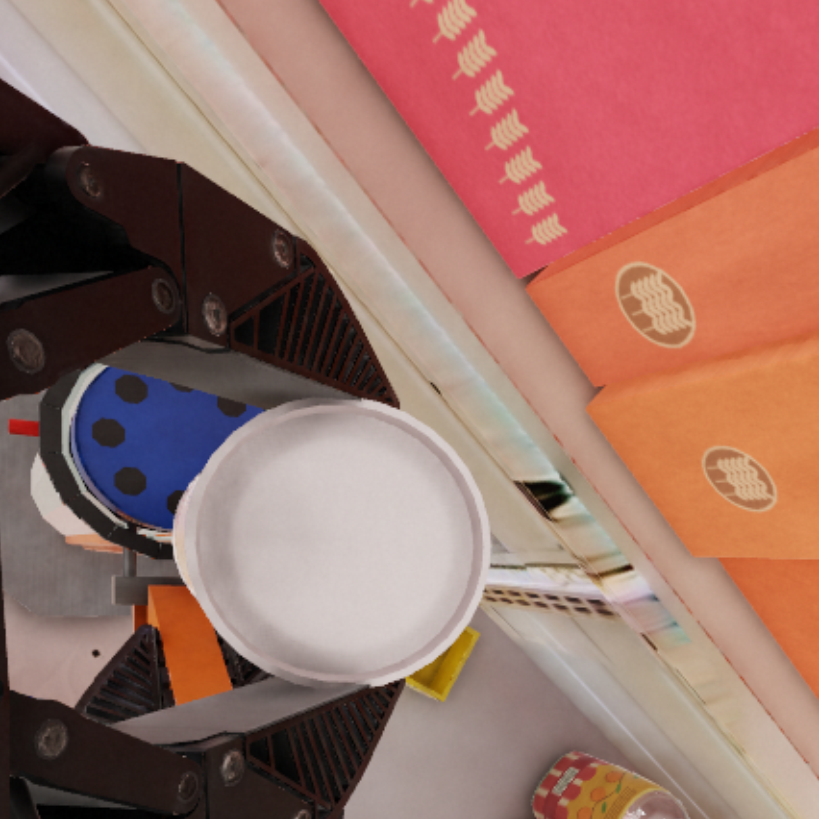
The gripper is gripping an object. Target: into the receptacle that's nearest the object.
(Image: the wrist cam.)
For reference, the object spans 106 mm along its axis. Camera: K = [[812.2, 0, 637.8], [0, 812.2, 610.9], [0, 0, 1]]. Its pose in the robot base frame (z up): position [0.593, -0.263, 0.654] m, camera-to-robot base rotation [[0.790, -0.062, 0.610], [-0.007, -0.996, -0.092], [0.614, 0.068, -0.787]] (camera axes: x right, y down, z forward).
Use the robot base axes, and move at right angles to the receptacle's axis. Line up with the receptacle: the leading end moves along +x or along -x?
-x
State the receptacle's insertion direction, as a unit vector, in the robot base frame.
[0.00, 0.00, -1.00]
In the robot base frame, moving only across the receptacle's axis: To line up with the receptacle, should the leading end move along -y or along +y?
+y
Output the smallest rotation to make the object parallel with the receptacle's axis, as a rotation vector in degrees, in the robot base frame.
[0, 7, 0]
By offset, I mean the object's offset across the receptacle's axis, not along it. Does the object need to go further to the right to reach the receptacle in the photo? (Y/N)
N
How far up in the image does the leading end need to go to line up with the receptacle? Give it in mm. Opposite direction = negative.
32.3
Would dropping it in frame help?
No
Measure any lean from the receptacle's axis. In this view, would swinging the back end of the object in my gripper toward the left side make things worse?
Yes
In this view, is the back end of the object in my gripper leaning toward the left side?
Yes
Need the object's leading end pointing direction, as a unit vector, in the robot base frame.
[0.12, 0.01, -0.99]
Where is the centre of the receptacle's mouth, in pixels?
[183, 443]
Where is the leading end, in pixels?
[281, 541]
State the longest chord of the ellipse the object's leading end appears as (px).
207
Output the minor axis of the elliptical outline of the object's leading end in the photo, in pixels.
190
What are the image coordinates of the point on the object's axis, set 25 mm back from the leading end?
[293, 542]
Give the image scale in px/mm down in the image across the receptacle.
3.1
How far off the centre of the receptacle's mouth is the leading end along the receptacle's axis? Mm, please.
Can't tell exactly from nearly end-on: probably 12 to 44 mm. A side view would help.
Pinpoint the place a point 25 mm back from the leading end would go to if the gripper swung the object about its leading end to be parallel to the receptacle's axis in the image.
[304, 541]
